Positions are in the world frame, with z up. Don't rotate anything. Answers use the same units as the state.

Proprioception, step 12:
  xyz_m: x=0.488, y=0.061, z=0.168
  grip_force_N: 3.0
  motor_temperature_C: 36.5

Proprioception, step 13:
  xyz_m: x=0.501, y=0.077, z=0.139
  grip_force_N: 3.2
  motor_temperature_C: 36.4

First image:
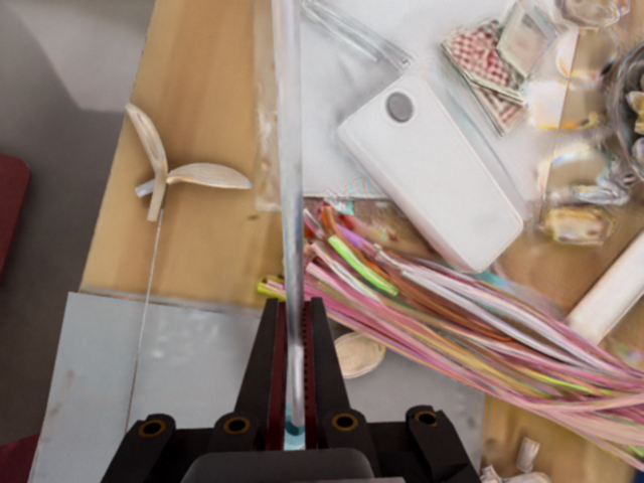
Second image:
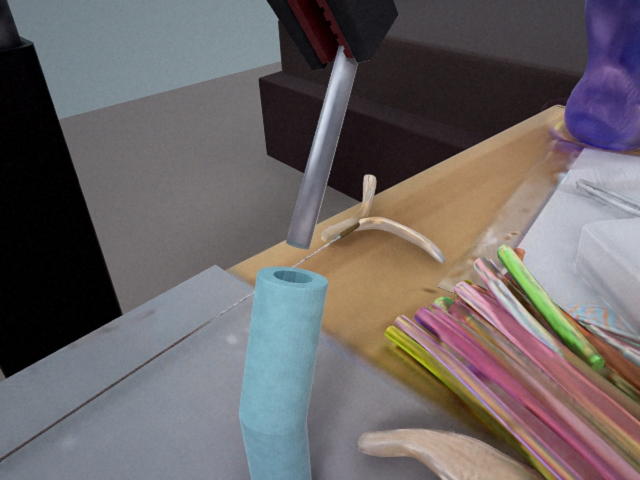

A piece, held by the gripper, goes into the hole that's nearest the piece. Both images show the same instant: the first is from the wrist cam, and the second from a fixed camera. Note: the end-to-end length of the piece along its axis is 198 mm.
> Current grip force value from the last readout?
3.2 N
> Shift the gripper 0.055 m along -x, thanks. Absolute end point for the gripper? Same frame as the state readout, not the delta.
x=0.446, y=0.077, z=0.139
